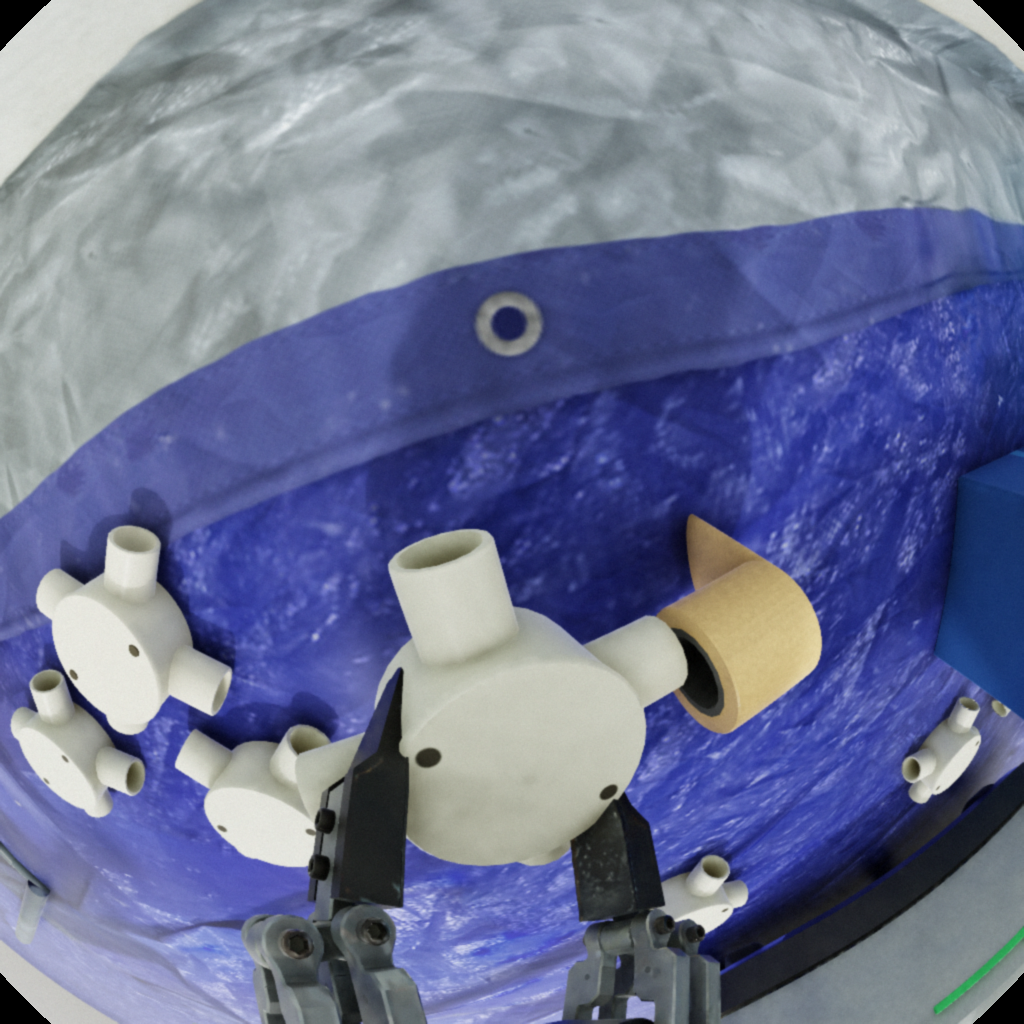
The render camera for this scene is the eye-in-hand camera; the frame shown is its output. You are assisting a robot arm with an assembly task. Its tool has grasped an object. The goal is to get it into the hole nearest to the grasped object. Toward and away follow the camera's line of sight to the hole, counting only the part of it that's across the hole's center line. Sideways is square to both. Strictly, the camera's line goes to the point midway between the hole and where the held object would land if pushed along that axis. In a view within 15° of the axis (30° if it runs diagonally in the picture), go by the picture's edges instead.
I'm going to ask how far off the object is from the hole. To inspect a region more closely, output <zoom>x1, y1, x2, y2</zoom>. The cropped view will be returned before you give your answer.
<zoom>400, 450, 810, 860</zoom>
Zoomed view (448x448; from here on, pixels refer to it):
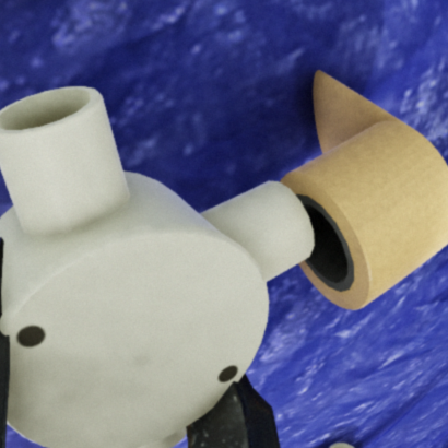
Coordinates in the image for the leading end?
(287, 219)
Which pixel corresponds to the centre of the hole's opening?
(319, 243)
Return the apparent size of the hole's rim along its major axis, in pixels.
89 px
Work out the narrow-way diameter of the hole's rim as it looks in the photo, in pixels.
37 px
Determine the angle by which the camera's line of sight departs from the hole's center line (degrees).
66 degrees
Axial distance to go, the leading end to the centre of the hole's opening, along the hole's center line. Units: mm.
4.2 mm
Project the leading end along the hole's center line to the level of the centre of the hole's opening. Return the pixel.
(299, 213)
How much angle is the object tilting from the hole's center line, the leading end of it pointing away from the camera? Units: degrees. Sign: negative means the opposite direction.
4
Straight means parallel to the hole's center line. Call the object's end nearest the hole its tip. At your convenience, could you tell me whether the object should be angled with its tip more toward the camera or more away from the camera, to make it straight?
Toward
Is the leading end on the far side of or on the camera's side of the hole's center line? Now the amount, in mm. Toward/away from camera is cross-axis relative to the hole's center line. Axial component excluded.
Far side, 1.5 mm
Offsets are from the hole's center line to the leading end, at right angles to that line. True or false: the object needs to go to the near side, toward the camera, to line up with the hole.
True
